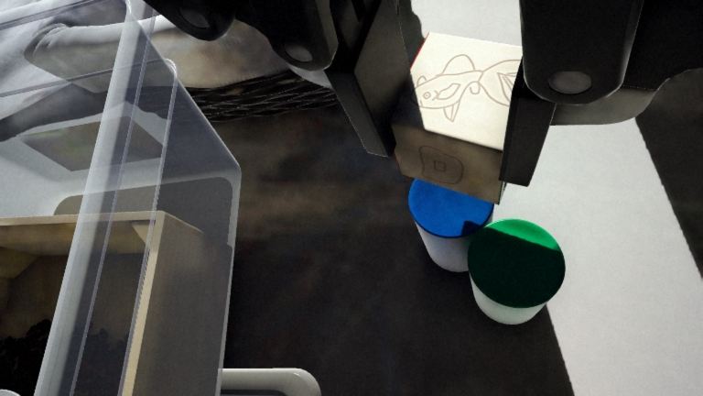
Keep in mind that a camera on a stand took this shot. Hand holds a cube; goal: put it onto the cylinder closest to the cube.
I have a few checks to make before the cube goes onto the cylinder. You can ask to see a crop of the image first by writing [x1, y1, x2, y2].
[380, 10, 610, 240]
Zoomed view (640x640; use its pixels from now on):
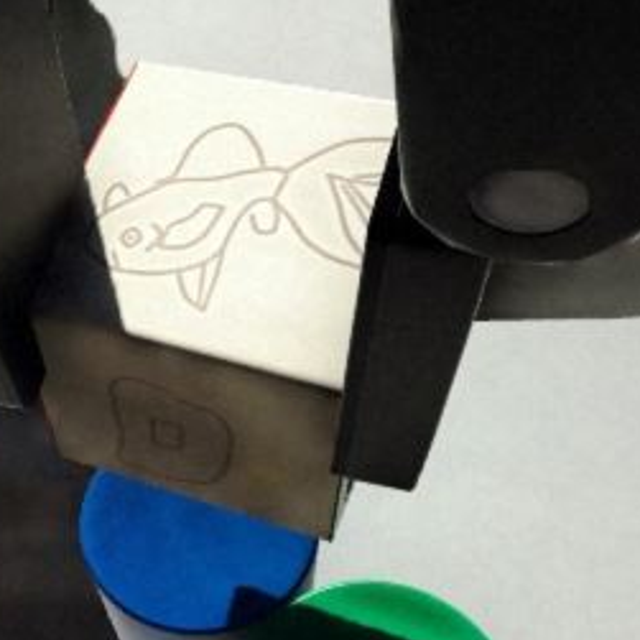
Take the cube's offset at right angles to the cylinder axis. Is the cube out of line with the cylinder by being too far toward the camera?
No
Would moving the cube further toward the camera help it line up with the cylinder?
Yes
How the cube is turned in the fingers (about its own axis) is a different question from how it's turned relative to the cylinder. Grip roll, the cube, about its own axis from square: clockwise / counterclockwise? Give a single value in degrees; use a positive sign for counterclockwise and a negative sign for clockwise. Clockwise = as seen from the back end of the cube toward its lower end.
-5
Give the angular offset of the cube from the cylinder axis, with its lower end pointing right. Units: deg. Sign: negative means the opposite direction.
-2
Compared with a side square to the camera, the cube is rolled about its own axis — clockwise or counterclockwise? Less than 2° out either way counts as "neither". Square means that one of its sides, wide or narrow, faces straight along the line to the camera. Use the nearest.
clockwise
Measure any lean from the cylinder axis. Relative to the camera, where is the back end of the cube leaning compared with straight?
Away from the camera
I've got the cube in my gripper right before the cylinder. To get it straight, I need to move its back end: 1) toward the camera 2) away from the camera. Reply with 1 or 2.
1
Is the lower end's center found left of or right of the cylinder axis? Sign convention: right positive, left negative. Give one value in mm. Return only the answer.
7
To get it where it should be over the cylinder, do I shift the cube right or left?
left
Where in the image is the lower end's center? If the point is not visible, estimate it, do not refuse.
(238, 384)
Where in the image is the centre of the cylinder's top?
(196, 519)
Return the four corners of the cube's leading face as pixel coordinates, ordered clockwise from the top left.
(159, 248), (424, 308), (330, 545), (58, 457)
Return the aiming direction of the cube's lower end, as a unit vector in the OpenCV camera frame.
[0.26, 0.41, 0.88]
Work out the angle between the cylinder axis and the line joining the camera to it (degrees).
21
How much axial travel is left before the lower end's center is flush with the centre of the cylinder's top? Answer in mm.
21 mm
